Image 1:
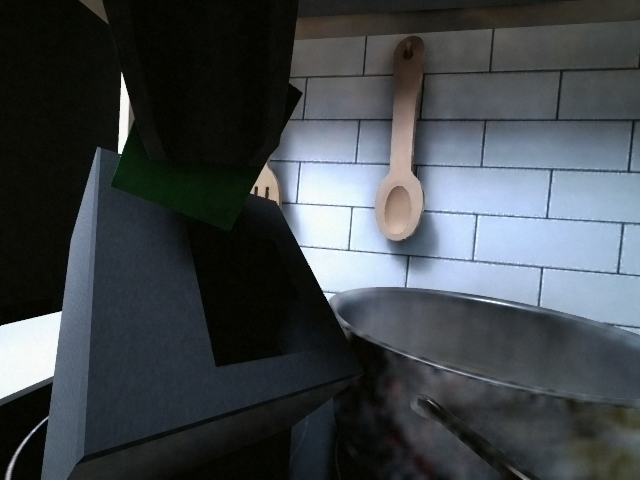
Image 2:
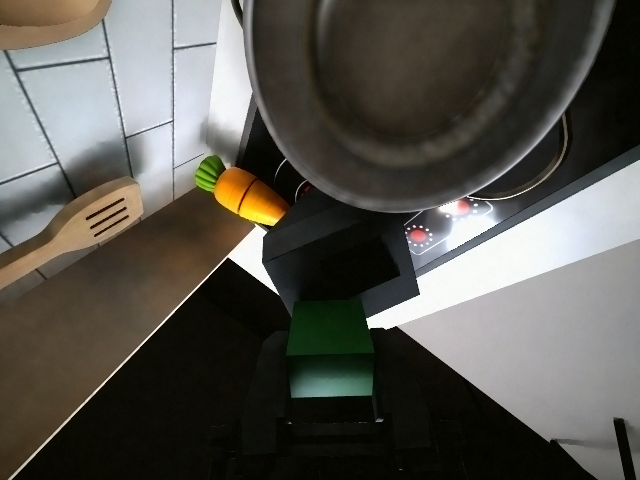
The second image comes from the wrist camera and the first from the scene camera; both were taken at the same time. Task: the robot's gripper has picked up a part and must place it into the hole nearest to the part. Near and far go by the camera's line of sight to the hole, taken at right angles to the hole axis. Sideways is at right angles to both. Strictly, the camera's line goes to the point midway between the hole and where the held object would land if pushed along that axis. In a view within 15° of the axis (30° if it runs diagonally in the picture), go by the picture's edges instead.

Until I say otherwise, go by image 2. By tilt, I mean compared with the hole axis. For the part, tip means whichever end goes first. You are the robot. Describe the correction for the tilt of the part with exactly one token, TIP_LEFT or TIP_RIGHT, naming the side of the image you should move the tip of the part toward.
TIP_LEFT
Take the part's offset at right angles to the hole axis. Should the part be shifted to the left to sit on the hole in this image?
No
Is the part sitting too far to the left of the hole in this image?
Yes
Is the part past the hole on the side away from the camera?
Yes
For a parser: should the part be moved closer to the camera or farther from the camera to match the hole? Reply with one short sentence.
It should be moved closer to the camera.
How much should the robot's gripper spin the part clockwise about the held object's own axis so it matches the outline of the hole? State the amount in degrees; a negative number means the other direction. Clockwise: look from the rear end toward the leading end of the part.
-18
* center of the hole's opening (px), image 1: x=253, y=285
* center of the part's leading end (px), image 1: x=184, y=185
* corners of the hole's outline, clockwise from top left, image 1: x=185, y=224, x=273, y=240, x=322, y=348, x=215, y=367
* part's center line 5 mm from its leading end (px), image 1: x=191, y=170
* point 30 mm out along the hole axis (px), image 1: x=314, y=206
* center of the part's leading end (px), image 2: x=328, y=319
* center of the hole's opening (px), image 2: x=362, y=268
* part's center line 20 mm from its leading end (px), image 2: x=329, y=346
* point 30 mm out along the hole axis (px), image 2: x=384, y=298
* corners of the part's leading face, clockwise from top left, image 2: x=294, y=301, x=361, y=299, x=360, y=335, x=297, y=337
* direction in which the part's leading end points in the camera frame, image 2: [0.00, -0.39, 0.92]
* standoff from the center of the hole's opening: 7.3 mm
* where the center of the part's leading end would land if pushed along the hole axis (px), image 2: x=325, y=311
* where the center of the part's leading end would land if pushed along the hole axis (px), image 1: x=175, y=204
